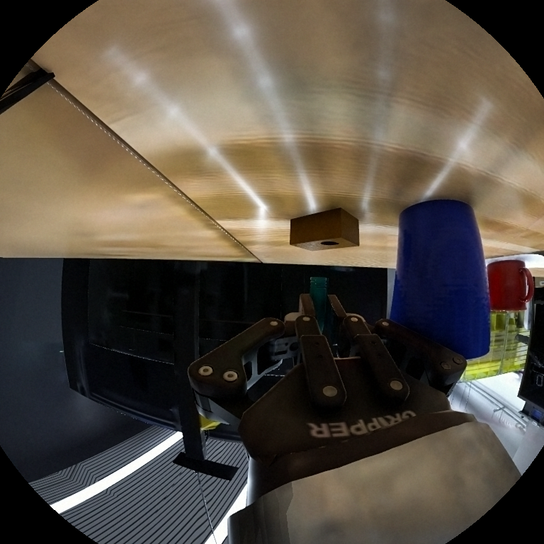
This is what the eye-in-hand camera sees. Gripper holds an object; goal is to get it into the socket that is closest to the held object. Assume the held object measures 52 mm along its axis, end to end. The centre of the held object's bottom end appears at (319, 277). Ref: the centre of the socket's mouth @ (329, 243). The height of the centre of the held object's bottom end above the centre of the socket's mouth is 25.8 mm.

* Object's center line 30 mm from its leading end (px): (317, 317)
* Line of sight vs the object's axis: 89 deg
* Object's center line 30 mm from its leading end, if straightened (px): (317, 317)
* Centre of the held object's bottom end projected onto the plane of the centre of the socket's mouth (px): (320, 243)
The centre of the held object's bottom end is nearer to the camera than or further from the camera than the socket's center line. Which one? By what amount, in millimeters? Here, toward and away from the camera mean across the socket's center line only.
Unclear from this view: probably between 7 mm nearer and 7 mm further. A closer look or another angle would help.
